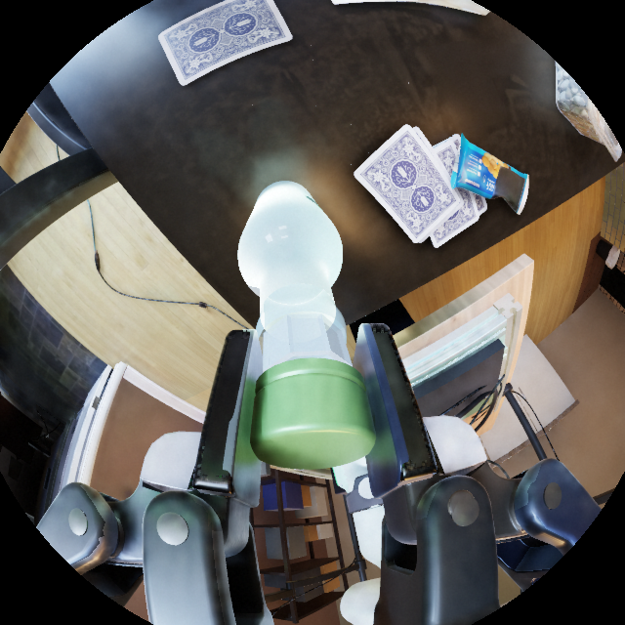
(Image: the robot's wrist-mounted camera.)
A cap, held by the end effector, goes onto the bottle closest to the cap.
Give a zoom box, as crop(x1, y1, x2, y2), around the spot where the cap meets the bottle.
crop(210, 300, 380, 470)
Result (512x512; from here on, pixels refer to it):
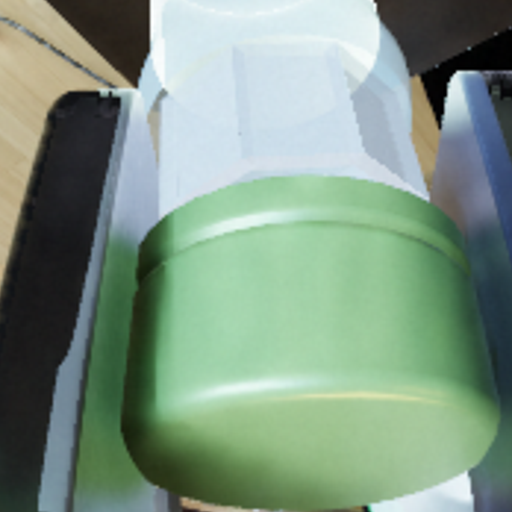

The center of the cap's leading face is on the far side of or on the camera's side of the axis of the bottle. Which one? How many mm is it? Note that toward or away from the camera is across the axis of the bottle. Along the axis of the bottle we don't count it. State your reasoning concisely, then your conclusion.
Leading end at [301, 282], bottle at [294, 241]
Gap along the axis ≈ 1.9 mm
Pushed straight on, it lands at [299, 263]
Its miss has a component of 22.3 px away from the camera
Scale that way ≈ 6.74 px/mm
Offset = 22.3 / 6.74 = 3.3 mm
So: 3.3 mm to the far side

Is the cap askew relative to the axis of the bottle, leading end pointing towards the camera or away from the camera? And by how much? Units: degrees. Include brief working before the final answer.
If it were straight, the cap would be seen about 59° from end-on
It's seen about 57° from end-on
Its back end leans 59 - 57 = 2° towards the camera, so its leading end points away from the camera
So: 2° away

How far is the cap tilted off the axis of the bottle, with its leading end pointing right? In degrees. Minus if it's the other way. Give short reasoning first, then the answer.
Leading end at [301, 282]
10 mm back along its center line: [307, 392]
If it were straight, that would be at [319, 393]
The difference has a component of 11.1 px left
At about 13.56 px/mm, that's 11.1 / 13.56 = 0.8 mm
Its back end leans asin(0.8 / 10) = 5° that way, so its leading end points right
So: +5
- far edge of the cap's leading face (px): [313, 357]
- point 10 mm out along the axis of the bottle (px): [311, 352]
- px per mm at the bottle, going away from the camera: 7.1
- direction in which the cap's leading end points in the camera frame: [-0.05, -0.61, 0.79]
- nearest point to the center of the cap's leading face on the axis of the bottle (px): [297, 261]
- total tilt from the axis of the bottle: 5°
